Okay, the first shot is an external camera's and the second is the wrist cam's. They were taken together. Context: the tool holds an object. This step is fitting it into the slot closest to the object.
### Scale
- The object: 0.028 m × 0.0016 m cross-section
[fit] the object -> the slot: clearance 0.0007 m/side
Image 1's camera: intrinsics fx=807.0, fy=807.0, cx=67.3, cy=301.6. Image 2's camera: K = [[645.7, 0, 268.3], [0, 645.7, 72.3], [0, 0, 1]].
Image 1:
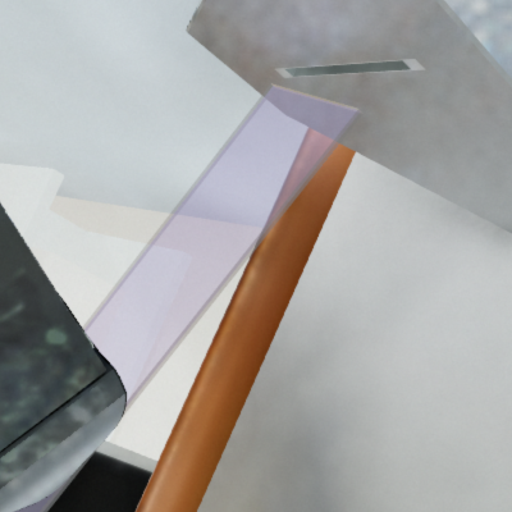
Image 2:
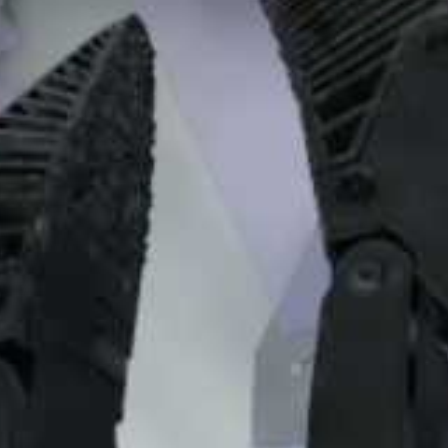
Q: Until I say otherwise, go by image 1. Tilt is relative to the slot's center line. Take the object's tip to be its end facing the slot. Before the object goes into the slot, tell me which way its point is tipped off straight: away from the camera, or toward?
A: Toward
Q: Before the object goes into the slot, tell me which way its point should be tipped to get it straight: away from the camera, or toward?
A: Away
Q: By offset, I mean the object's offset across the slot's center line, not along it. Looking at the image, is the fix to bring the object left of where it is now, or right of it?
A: The fix is to bring it right.
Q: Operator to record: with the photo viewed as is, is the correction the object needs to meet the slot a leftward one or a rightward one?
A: Rightward
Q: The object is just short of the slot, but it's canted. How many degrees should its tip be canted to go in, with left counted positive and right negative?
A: +14°
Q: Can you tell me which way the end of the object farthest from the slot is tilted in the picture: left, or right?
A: Left
